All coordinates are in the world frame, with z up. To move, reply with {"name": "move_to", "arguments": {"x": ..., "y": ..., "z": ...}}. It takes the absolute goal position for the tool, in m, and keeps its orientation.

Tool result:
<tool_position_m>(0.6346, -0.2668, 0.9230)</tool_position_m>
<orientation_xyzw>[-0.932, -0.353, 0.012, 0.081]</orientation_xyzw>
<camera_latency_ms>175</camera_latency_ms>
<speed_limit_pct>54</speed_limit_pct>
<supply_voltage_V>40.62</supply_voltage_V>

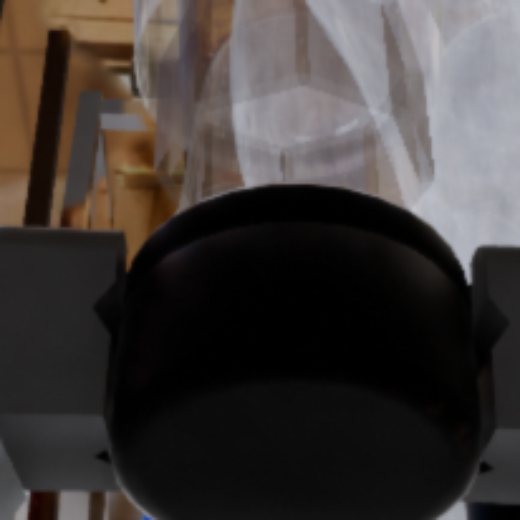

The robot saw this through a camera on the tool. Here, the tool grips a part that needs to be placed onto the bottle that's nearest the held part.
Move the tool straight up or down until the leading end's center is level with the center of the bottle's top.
{"name": "move_to", "arguments": {"x": 0.6346, "y": -0.2668, "z": 0.9135}}

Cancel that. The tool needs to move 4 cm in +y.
{"name": "move_to", "arguments": {"x": 0.6346, "y": -0.2268, "z": 0.9230}}
